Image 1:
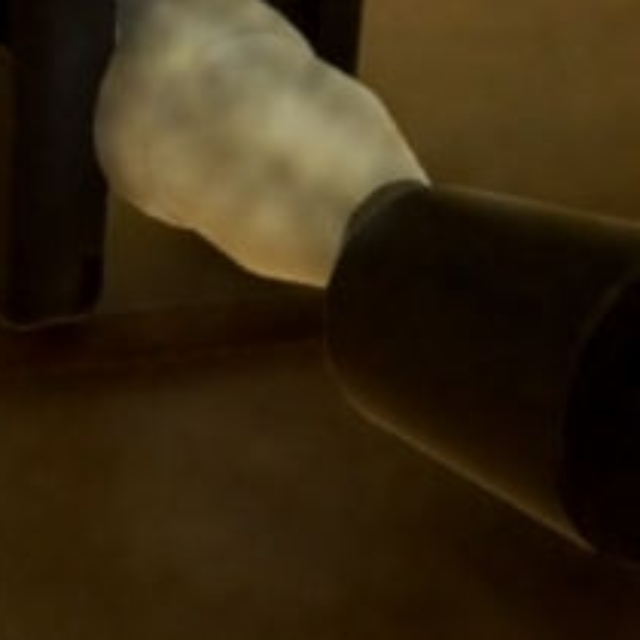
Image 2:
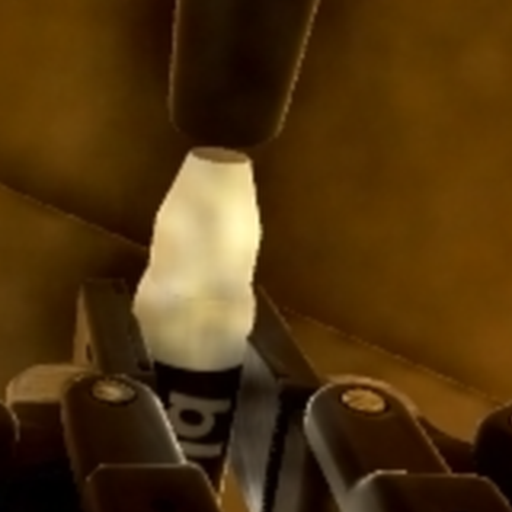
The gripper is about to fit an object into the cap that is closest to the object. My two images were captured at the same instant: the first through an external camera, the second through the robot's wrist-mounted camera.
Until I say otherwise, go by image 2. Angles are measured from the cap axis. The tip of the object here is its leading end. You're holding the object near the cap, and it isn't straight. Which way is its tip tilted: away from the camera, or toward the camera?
away
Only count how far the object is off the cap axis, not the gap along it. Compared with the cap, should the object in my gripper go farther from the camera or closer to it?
It should go farther from the camera.
